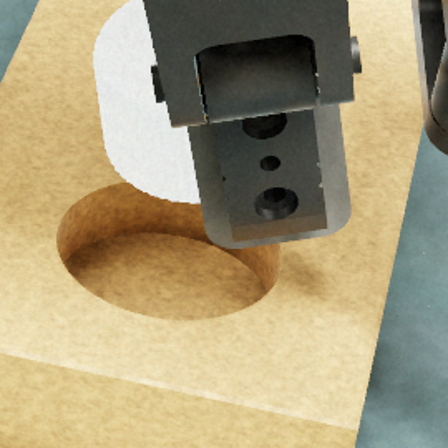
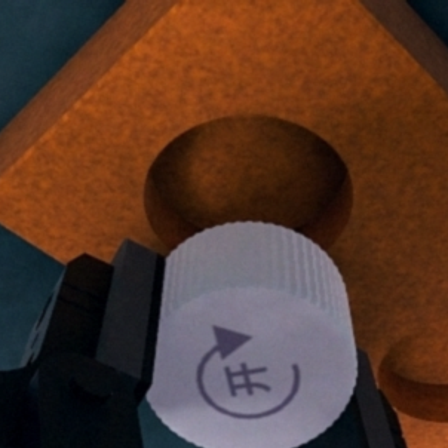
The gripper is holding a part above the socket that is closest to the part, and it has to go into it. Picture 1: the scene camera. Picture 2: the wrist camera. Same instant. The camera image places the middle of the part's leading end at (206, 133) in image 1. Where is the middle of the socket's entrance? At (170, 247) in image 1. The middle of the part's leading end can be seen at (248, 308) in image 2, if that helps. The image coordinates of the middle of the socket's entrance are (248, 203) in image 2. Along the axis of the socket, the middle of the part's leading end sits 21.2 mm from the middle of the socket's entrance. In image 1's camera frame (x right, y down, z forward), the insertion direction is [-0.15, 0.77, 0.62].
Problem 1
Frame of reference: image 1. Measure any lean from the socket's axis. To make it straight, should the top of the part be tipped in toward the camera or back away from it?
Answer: It should be tipped 9 degrees back away from the camera.
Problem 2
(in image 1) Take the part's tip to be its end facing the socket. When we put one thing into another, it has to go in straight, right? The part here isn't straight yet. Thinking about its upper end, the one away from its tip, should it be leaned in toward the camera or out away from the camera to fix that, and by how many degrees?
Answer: Out away from the camera, 9 degrees.
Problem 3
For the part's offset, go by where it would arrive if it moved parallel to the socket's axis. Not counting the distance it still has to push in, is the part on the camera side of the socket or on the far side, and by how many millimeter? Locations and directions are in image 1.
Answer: On the far side, 3 mm.
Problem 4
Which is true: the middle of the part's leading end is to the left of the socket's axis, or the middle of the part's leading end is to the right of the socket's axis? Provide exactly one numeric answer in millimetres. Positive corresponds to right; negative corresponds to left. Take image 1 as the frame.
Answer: 3
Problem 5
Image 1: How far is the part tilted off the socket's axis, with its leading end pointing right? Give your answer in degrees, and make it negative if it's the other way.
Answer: 11
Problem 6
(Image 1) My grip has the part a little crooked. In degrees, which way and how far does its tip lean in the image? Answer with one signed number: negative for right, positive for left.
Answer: -11°
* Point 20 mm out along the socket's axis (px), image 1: (184, 145)
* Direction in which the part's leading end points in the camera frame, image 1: [0.05, 0.68, 0.73]
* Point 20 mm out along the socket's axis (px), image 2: (247, 285)
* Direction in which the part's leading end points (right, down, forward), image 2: [0.02, -0.55, 0.83]
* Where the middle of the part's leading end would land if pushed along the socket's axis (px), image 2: (248, 220)
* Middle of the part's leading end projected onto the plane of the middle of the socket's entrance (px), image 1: (190, 240)
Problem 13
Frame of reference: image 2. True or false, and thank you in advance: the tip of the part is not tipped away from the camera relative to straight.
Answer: False
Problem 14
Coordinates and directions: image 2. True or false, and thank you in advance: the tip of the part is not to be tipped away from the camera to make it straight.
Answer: True
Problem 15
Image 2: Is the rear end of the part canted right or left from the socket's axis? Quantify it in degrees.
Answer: 0°
